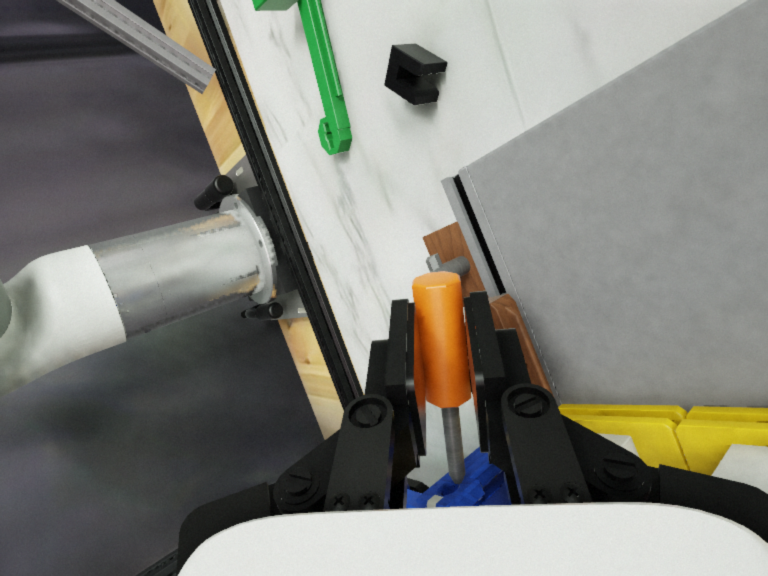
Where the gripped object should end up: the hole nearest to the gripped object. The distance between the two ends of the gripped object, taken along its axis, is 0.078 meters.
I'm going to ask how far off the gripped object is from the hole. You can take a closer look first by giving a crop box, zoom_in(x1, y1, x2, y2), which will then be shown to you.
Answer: zoom_in(400, 410, 500, 510)
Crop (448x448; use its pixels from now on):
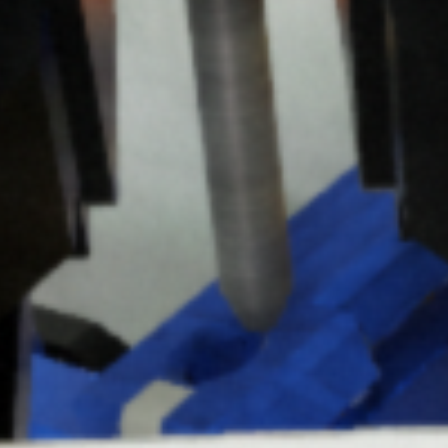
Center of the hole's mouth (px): (216, 350)
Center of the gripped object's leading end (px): (260, 322)
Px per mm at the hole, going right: 12.0
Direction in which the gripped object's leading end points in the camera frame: [0.14, 0.94, 0.30]
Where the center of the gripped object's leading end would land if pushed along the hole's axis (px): (273, 355)
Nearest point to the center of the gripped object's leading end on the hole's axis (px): (203, 318)

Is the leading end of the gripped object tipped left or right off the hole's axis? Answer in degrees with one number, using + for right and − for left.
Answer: -13

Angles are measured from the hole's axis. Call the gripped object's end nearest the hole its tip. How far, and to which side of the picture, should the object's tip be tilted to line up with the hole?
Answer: 13° to the right

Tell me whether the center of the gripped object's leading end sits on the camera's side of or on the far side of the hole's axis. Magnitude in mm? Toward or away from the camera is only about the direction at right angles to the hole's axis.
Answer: 4.4 mm to the camera's side

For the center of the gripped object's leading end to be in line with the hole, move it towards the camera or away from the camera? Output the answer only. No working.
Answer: Away

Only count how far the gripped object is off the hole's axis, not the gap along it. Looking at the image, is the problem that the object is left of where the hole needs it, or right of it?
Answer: It's right of it.

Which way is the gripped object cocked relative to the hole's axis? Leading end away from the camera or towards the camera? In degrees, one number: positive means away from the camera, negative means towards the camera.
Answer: 16
